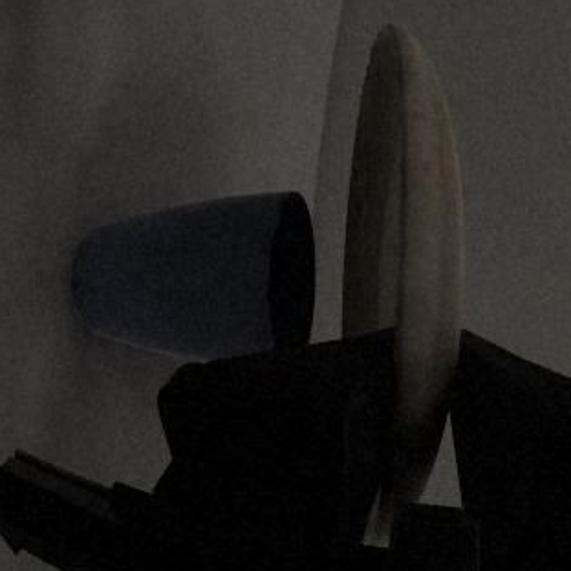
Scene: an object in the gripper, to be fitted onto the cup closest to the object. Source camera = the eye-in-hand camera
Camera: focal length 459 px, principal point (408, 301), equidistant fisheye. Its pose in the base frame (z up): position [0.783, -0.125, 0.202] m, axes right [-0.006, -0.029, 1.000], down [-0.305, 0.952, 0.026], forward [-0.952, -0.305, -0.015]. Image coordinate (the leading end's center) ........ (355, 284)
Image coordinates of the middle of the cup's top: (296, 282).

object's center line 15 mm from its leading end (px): (393, 285)
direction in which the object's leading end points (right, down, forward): [-0.98, -0.04, -0.19]
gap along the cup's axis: 28 mm
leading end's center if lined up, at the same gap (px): (359, 283)
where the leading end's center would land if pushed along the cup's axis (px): (287, 282)
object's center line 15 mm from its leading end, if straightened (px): (393, 285)

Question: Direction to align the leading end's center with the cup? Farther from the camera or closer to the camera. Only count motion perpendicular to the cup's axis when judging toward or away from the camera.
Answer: farther

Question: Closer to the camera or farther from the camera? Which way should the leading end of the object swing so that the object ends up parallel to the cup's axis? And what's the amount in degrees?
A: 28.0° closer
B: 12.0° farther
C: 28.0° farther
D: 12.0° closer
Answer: B

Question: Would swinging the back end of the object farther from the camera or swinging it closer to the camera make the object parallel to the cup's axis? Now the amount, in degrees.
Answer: 12.0° closer

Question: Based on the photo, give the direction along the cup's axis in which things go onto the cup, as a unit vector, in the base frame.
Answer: [0.00, 0.00, -1.00]

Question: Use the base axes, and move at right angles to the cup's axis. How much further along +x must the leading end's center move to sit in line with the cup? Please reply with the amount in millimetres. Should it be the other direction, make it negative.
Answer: -13

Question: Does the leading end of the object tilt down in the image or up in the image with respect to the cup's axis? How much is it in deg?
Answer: 1.1° up

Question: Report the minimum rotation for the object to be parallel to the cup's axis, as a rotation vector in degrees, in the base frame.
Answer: [-3, 12, 0]

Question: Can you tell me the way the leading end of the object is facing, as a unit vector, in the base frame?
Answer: [0.20, 0.05, -0.98]
